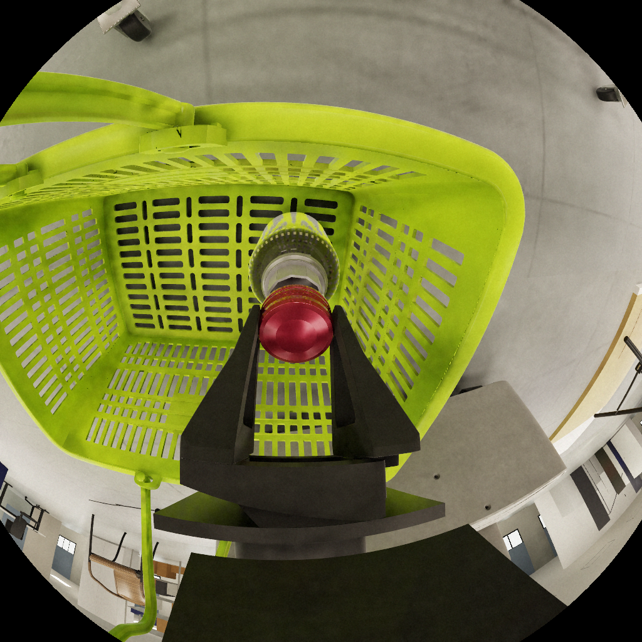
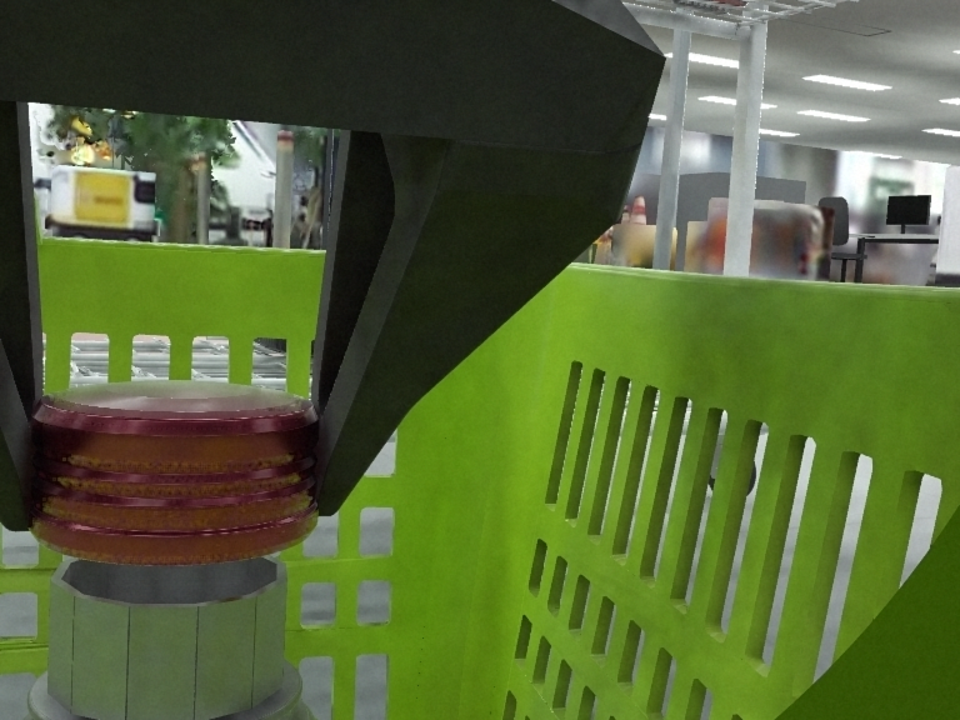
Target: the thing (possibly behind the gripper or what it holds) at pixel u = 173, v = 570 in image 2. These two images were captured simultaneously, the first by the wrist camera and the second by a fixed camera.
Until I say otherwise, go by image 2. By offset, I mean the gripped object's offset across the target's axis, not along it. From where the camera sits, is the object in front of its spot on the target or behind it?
in front
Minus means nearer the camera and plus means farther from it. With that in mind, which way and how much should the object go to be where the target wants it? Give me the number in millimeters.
+4.6 mm
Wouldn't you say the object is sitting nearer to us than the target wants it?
Yes
